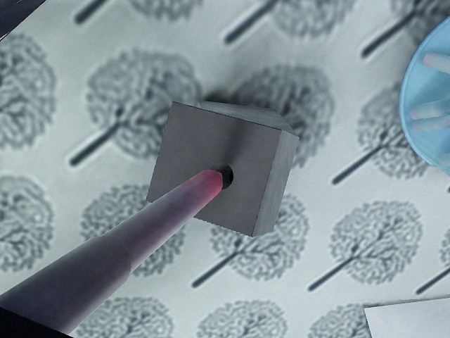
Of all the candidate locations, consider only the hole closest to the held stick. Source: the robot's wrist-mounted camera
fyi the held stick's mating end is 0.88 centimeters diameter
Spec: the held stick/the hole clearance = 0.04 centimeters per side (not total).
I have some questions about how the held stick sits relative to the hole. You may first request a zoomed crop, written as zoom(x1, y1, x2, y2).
zoom(160, 140, 260, 240)
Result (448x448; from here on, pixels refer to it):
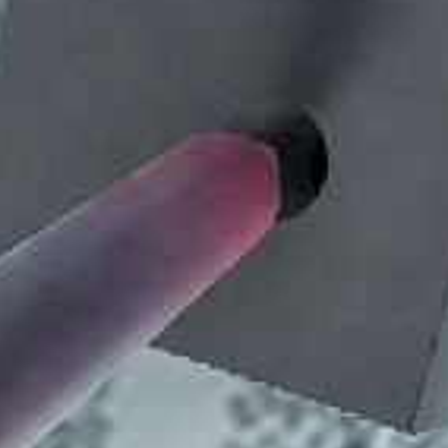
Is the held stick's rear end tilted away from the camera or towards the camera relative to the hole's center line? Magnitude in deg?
Towards, 9°
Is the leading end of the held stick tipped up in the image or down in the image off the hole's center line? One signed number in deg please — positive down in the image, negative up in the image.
-10
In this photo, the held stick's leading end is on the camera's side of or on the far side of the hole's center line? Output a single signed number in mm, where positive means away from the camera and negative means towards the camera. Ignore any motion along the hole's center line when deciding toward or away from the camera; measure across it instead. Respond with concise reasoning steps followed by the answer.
Leading end at x=265, y=157, hole at x=269, y=161
Gap along the axis ≈ 0.6 mm
Pushed straight in, it lands at x=268, y=157
Its miss has a component of 2.2 px away from the camera
Scale that way ≈ 12.15 px/mm
Offset = 2.2 / 12.15 = 0.2 mm
Answer: +0.2
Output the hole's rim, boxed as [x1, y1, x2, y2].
[212, 100, 328, 222]
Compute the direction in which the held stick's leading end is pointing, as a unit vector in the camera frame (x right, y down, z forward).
[0.19, -0.14, 0.97]
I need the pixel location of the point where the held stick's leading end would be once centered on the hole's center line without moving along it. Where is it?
x=267, y=161
